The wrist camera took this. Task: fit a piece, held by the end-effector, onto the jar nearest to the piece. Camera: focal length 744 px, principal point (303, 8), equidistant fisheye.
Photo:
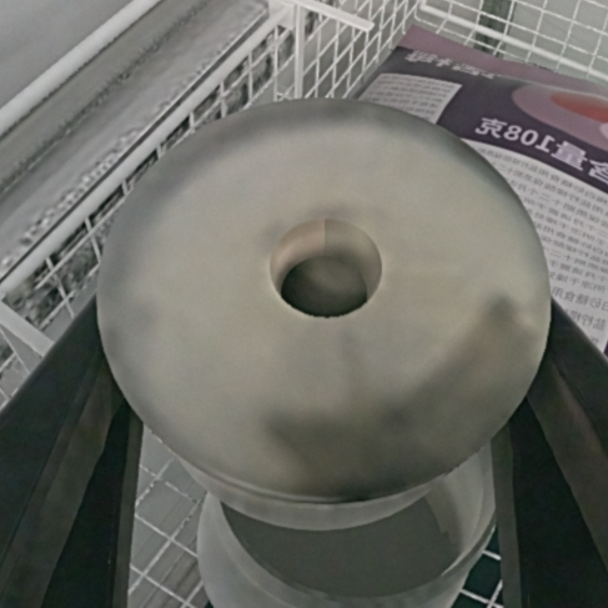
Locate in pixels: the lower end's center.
(318, 368)
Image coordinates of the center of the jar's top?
(363, 464)
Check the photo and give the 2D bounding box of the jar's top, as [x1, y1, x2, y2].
[214, 338, 507, 603]
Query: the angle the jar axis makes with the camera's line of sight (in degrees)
17
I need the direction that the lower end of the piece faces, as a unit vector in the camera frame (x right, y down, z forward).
[0.00, 0.71, 0.70]
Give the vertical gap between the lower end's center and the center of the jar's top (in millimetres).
13
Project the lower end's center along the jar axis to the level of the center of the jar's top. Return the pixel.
(316, 398)
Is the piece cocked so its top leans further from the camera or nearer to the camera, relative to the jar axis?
Nearer
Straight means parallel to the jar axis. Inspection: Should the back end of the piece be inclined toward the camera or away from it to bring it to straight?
The back end should be inclined 6° away from the camera.
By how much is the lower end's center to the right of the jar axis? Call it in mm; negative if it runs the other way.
-9
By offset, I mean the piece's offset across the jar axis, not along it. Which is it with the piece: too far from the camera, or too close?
Too far from the camera, 10 mm.
